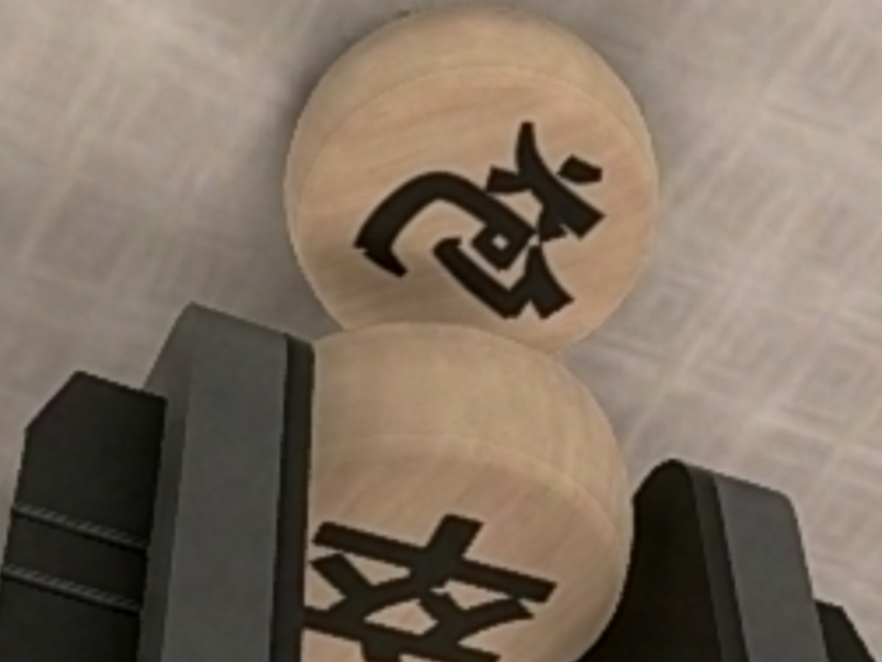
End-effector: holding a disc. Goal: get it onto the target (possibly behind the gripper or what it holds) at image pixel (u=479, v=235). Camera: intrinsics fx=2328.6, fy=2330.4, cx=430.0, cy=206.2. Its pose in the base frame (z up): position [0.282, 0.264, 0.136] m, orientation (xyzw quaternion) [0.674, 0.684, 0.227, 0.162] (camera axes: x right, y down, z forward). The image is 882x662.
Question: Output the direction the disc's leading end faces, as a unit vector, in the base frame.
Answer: [-0.16, 0.08, -0.98]
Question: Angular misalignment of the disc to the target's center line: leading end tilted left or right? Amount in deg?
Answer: right, 6°
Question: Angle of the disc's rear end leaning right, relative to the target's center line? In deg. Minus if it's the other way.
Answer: -6
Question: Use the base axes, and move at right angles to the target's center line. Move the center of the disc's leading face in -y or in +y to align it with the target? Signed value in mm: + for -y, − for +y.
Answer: -5.0
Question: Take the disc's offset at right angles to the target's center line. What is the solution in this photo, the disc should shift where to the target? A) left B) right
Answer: B
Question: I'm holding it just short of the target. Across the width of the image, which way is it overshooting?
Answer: To the left.
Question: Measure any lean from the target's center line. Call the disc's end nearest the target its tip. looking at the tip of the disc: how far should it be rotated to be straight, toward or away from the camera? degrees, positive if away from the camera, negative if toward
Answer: +8°
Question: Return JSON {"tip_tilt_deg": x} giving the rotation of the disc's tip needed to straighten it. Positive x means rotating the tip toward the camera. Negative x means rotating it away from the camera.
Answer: {"tip_tilt_deg": -8}
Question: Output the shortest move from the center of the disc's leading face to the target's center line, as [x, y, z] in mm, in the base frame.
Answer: [-4.9, 5.0, 0.0]
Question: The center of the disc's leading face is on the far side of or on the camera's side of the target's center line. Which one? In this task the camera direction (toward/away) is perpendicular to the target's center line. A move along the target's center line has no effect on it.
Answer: far side
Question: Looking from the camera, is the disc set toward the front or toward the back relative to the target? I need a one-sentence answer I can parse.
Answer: It is set toward the back.
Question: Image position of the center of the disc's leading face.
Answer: [419, 451]
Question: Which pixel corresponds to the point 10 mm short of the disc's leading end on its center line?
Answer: [417, 581]
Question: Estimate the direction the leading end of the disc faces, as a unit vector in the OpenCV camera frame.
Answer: [0.00, -0.66, 0.75]
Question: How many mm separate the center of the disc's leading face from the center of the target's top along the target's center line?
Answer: 16.0 mm
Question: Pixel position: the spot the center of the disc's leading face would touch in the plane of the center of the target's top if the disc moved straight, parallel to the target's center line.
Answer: [399, 300]
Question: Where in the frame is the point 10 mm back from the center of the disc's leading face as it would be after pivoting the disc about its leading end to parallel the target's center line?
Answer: [433, 561]
